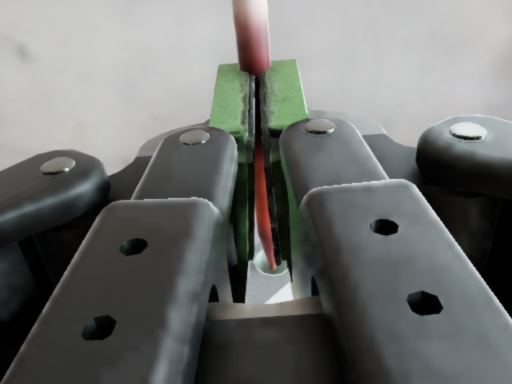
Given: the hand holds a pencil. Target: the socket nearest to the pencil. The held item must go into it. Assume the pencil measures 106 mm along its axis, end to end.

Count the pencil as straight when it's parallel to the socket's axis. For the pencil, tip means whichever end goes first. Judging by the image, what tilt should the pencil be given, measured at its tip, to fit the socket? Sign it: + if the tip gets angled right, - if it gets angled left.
-8°
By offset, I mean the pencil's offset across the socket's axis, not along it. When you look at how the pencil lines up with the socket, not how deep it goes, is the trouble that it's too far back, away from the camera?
No
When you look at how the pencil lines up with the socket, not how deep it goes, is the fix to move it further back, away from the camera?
Yes
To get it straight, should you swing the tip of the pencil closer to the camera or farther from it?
closer
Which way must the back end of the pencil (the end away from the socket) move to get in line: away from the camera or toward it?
Away from the camera
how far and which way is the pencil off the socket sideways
0.7 mm right
